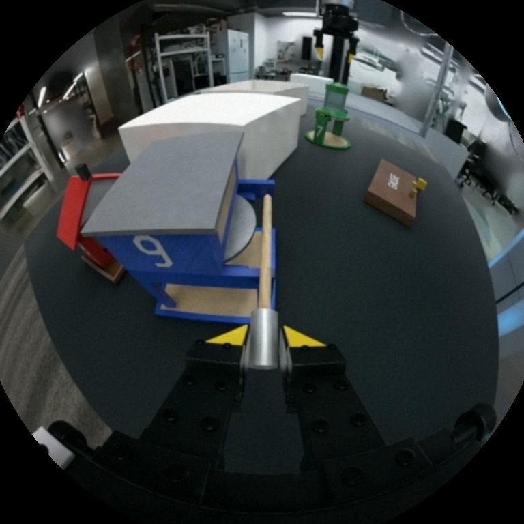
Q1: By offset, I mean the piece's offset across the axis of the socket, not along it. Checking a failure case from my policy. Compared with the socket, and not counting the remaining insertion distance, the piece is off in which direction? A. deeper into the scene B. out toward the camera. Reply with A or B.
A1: B

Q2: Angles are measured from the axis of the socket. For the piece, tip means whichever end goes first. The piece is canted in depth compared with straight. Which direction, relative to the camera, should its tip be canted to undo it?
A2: Toward the camera

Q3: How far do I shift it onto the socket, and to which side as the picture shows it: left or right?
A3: 3.2 mm to the left

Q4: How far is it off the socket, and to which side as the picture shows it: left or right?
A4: 3.2 mm to the right
